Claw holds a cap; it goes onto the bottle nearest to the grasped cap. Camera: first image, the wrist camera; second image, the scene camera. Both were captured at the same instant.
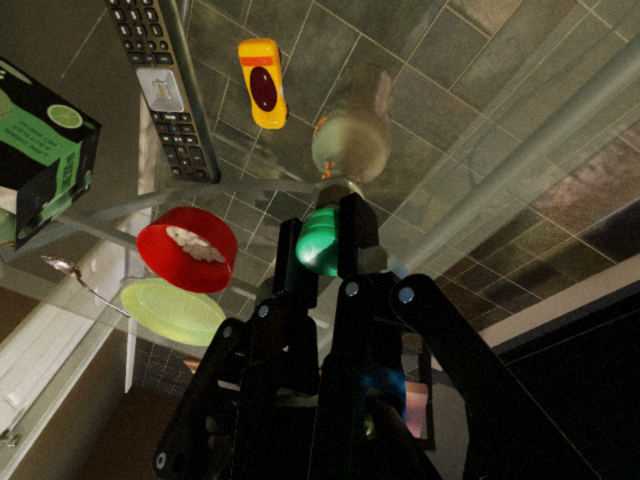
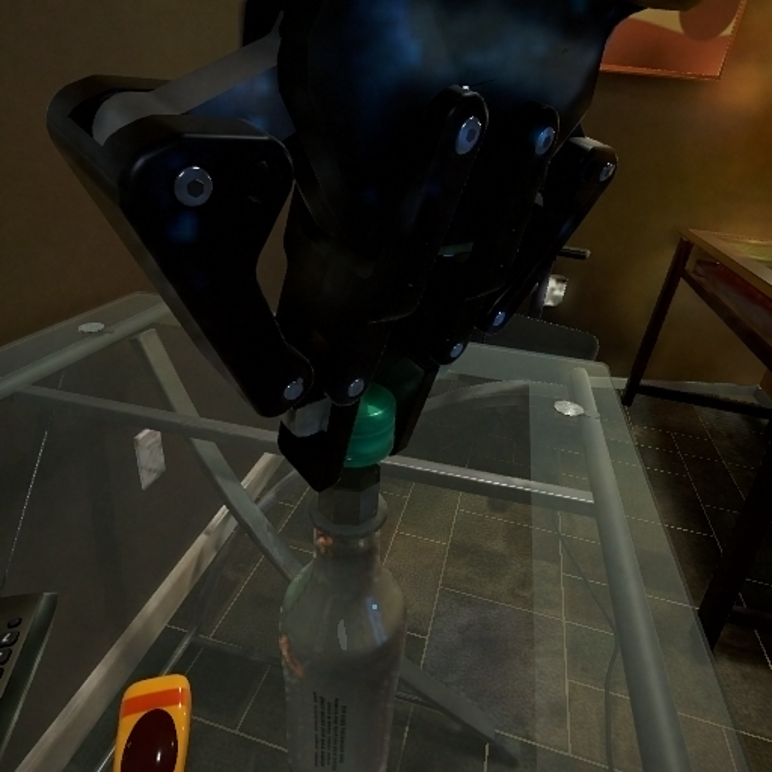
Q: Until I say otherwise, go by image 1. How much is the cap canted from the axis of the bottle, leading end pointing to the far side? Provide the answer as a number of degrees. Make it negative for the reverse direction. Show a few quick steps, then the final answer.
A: If it were straight, the cap would be seen about 43° from end-on
It's seen about 43° from end-on
Its rear end leans 43 - 43 = 0°
=> 0
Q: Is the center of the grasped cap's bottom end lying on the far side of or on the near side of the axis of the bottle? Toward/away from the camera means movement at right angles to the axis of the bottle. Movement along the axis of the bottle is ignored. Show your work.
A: Image 1: leading end at (331, 230), bottle at (333, 218)
Image 2: leading end at (352, 443), bottle at (350, 471)
Let g be the gap along the axis, d the offset away from image 1's camera, and s the offset to the right in image 1
s ≈ 0.3 mm
In image 1 it looks 5.1 mm out along the axis: 0.65 g + 0.76 d = 5.1
In image 2 it looks 8.8 mm out along the axis: 0.8 g - 0.6 d + 0.02 s = 8.8
Solving: g = 9.8 mm, d = -1.6 mm
=> near side
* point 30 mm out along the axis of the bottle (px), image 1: (322, 266)
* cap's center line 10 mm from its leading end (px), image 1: (328, 245)
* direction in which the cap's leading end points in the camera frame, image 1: [0.18, -0.69, 0.70]
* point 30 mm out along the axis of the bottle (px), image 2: (354, 389)
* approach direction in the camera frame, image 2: [-0.07, 0.89, 0.46]
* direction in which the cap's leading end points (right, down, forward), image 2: [-0.07, 0.88, 0.46]
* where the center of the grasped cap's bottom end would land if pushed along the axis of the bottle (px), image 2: (351, 468)
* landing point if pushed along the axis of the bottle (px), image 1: (334, 216)
